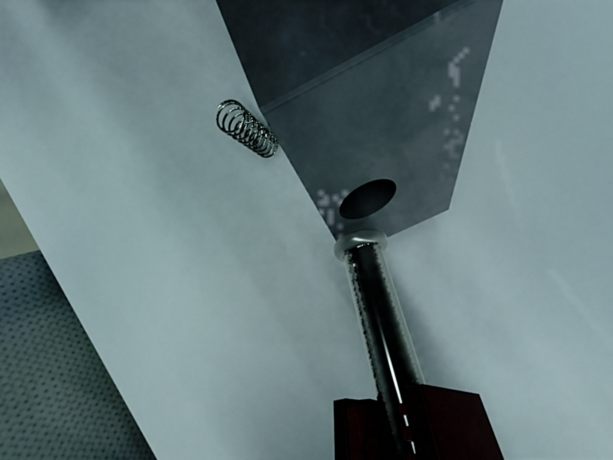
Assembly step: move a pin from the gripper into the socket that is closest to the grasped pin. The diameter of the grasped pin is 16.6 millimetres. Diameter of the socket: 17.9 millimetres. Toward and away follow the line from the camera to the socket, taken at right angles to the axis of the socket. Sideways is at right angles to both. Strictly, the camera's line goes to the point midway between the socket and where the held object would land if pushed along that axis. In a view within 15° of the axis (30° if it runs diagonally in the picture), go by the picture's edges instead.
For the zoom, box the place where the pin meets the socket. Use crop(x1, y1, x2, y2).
crop(190, 130, 510, 450)
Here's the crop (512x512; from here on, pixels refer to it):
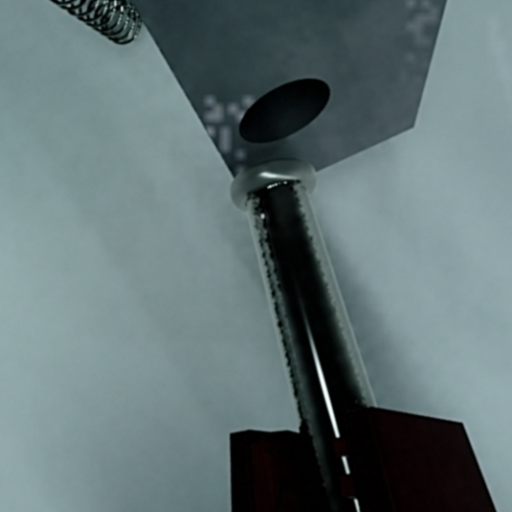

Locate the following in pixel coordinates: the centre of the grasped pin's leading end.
(270, 179)

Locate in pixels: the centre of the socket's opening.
(284, 113)

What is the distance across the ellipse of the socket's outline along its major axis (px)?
100 px

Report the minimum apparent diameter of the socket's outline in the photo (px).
48 px

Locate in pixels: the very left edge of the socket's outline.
(241, 136)

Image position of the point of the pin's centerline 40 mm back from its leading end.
(336, 413)

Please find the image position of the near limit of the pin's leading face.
(259, 160)

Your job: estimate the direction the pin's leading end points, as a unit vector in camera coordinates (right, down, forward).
[-0.15, -0.84, 0.51]

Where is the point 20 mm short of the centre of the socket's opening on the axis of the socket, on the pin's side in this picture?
(336, 207)

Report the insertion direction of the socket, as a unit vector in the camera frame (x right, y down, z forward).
[-0.32, -0.81, 0.49]

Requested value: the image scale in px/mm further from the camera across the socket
2.7

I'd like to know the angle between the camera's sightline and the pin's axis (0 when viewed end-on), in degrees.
64°

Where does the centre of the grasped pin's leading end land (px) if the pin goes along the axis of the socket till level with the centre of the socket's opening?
(255, 148)

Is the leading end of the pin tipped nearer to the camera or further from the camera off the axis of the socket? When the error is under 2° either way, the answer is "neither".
Further

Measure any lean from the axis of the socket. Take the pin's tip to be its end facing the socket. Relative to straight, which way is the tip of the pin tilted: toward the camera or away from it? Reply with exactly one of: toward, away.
away

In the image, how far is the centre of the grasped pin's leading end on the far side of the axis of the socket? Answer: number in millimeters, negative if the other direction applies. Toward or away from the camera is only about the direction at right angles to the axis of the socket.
7.3

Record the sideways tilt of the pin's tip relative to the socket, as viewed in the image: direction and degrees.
Right, 9°

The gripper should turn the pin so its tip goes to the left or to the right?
So the tip goes to the left.

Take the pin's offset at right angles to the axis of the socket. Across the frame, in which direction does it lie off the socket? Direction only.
left

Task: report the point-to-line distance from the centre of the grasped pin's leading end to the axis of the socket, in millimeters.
10.8 mm
